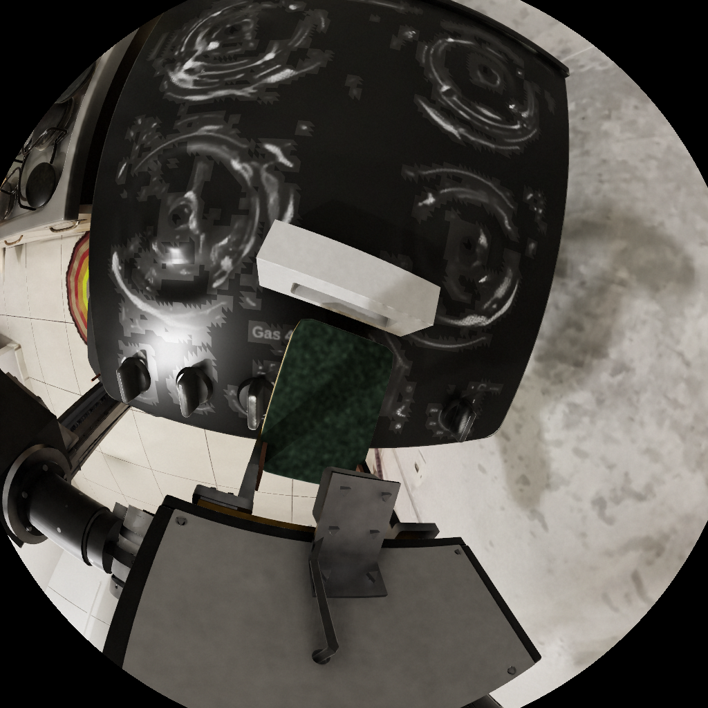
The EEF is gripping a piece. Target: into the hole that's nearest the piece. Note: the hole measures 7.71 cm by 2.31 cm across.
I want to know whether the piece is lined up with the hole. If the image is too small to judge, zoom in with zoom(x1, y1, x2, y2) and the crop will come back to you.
zoom(230, 200, 520, 490)
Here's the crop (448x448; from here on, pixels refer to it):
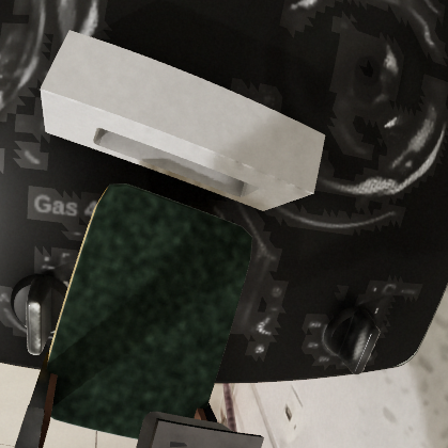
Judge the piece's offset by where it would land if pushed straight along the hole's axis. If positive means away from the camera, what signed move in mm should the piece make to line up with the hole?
-13.0 mm
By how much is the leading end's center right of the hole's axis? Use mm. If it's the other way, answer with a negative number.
8.4
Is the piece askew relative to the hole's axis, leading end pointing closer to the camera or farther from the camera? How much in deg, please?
0.6° closer
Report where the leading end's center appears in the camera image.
x=180, y=206
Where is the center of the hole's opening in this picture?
x=174, y=164
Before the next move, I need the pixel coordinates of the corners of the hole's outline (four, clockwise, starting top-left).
x=96, y=126, x=261, y=188, x=240, y=198, x=92, y=143
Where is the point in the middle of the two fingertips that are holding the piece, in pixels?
x=123, y=388
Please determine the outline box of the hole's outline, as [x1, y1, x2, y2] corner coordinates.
[92, 126, 261, 198]
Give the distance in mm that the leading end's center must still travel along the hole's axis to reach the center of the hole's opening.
14.9 mm
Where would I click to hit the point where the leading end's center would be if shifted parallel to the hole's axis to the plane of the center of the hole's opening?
x=189, y=178
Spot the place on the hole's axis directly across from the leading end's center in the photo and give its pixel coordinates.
x=165, y=194
